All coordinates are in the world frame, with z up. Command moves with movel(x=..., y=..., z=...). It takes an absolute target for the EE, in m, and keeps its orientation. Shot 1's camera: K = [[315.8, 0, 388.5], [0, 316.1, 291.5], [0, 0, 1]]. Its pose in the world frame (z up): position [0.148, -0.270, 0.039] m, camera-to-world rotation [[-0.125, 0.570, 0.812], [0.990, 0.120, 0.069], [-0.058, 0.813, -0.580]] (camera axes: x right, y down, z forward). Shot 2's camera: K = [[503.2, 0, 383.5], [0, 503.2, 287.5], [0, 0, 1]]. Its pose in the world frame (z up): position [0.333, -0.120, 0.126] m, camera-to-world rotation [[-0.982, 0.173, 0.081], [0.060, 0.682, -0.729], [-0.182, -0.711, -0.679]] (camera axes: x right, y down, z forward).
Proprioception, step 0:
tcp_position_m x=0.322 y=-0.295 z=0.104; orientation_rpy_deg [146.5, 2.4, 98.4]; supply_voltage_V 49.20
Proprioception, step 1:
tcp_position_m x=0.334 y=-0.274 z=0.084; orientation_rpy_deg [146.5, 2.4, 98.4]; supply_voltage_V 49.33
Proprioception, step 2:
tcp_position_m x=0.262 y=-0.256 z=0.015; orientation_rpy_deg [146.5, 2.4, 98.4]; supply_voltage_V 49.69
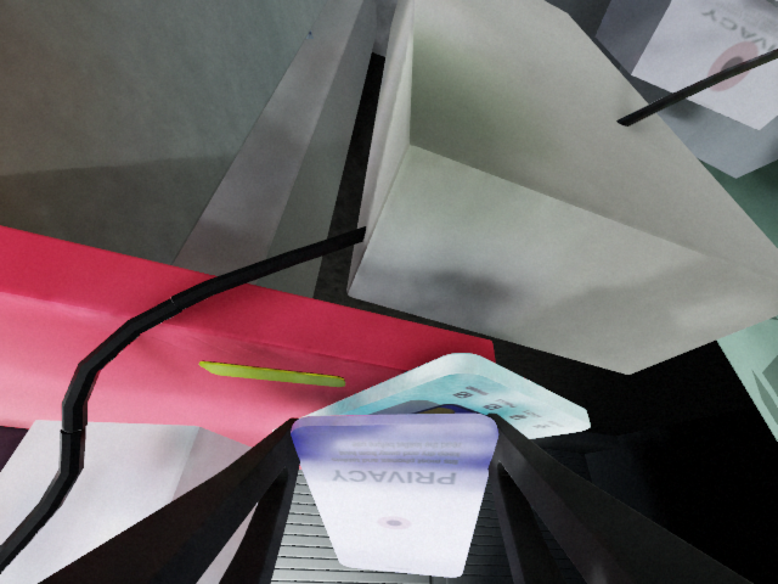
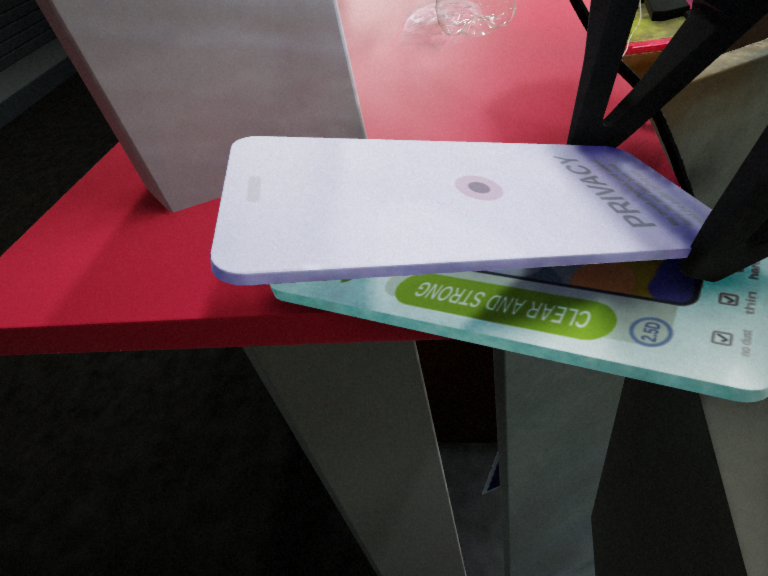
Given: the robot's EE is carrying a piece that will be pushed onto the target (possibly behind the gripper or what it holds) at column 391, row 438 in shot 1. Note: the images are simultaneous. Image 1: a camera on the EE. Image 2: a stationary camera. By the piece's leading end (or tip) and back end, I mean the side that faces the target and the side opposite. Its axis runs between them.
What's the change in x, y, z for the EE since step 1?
x=-0.072 y=0.018 z=-0.069

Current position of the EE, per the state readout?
x=0.262 y=-0.256 z=0.015

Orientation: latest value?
[146.5, 2.4, 98.4]
